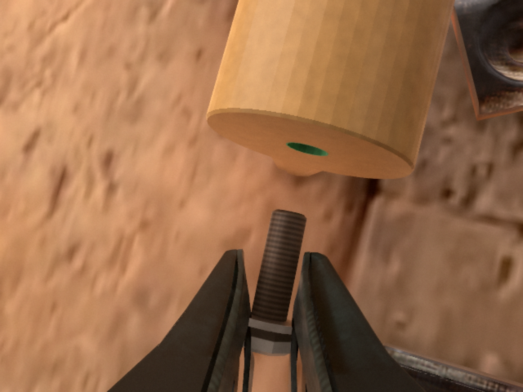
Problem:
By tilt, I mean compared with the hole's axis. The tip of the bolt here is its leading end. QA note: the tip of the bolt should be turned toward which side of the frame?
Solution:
Right
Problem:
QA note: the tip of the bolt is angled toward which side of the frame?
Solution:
Left
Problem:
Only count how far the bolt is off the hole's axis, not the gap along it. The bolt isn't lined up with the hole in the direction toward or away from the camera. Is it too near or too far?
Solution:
Too near
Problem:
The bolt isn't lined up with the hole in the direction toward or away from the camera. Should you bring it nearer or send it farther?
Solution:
Farther
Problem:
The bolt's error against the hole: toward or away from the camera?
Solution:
Toward
